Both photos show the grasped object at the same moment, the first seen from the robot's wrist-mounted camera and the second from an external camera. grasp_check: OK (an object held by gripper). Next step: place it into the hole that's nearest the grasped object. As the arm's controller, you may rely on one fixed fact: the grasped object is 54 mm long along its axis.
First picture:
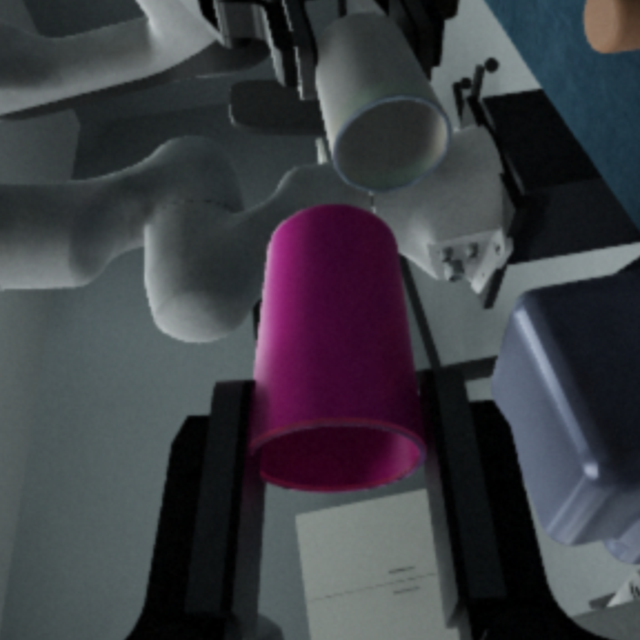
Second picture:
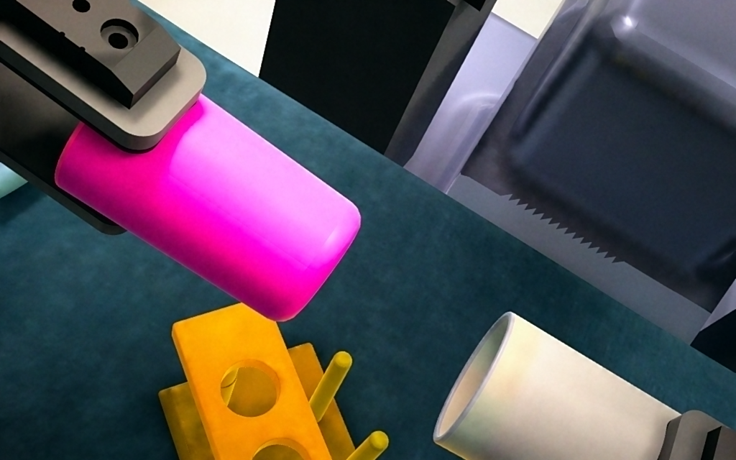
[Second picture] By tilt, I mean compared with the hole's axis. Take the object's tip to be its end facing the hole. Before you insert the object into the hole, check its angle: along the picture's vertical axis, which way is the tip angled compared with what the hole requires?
Down
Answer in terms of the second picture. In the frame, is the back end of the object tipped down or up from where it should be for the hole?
up
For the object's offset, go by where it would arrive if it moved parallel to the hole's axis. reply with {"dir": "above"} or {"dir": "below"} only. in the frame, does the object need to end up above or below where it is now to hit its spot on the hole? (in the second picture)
{"dir": "below"}
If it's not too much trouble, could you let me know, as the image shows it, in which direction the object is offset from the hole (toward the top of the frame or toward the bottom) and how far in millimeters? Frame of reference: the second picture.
Toward the top of the frame, 2.9 mm
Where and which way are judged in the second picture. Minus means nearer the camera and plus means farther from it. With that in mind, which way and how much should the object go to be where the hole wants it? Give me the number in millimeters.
+26.5 mm
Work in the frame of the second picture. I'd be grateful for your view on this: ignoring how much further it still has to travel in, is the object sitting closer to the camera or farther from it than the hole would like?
closer
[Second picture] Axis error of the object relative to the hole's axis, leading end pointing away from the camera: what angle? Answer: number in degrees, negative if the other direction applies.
7.3
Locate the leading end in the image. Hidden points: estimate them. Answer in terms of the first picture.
(332, 240)
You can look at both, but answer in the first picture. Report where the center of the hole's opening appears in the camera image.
(392, 148)
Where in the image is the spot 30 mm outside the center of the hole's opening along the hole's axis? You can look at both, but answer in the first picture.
(420, 220)
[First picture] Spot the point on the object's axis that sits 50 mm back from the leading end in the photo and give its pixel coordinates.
(339, 446)
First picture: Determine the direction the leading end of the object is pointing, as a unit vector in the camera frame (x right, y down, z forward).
[-0.04, -0.77, 0.64]
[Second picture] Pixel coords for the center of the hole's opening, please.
(471, 375)
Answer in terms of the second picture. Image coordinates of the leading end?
(327, 272)
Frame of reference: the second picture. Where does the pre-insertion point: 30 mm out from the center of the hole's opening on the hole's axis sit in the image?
(364, 310)
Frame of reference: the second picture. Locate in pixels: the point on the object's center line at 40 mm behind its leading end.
(170, 157)
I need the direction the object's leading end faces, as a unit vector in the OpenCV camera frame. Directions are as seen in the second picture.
[0.80, 0.59, 0.08]
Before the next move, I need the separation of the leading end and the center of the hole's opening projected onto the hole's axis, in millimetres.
40.9 mm
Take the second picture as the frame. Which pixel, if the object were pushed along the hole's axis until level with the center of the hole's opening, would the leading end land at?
(495, 374)
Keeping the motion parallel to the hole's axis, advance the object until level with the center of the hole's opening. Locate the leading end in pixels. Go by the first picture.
(306, 133)
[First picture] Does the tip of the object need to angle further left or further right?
Further left
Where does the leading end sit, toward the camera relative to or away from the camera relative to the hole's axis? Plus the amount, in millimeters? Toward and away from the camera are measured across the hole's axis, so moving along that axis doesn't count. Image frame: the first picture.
Toward, 15.0 mm
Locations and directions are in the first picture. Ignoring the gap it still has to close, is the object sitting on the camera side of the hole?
Yes
